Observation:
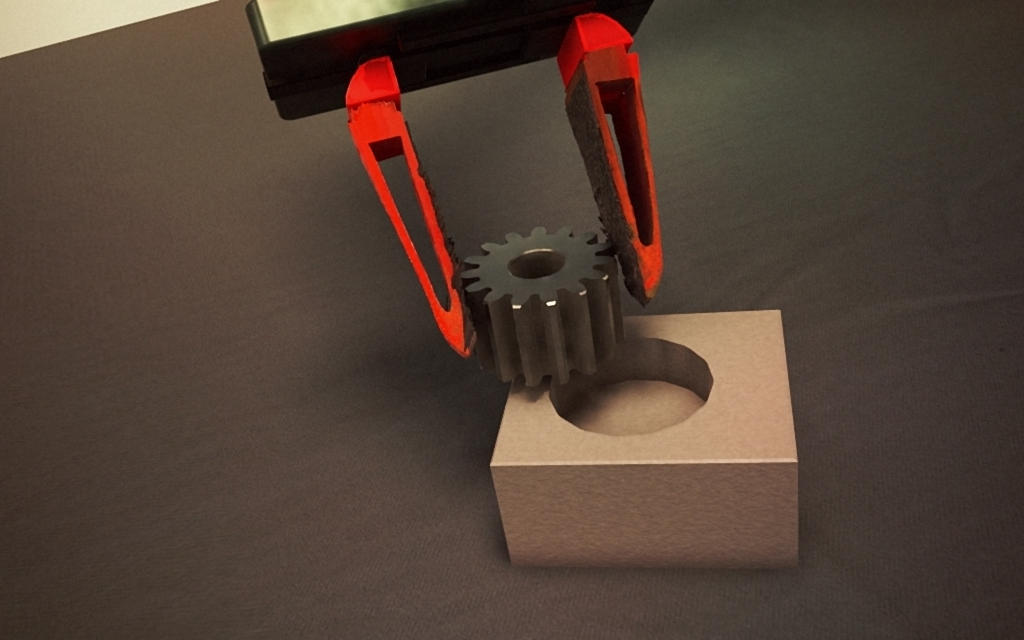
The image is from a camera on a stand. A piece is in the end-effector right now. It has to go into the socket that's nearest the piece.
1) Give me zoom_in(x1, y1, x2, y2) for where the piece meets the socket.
zoom_in(350, 130, 860, 640)
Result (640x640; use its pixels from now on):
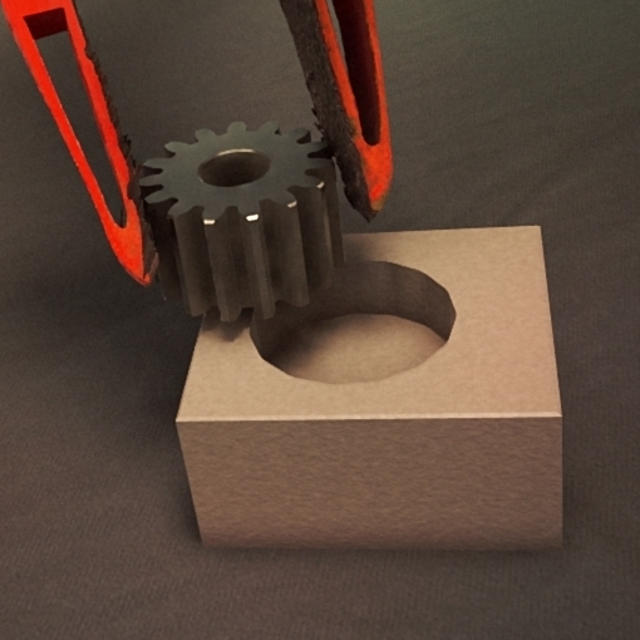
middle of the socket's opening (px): [351, 318]
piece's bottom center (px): [249, 265]
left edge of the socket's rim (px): [249, 331]
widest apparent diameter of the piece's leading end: 189 px
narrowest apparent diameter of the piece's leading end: 106 px
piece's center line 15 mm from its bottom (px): [240, 208]
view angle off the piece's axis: 56°
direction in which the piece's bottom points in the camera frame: [0.15, 0.83, 0.53]
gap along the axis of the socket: 6.3 mm
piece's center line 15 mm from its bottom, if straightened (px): [240, 208]
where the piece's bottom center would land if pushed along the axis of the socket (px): [253, 288]
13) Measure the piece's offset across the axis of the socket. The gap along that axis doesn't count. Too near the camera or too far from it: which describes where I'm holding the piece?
Too far from it.
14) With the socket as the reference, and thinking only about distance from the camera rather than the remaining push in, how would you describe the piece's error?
Further from the camera than the target
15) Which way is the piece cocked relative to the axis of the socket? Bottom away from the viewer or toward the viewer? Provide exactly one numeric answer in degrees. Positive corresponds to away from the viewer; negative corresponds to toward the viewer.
0
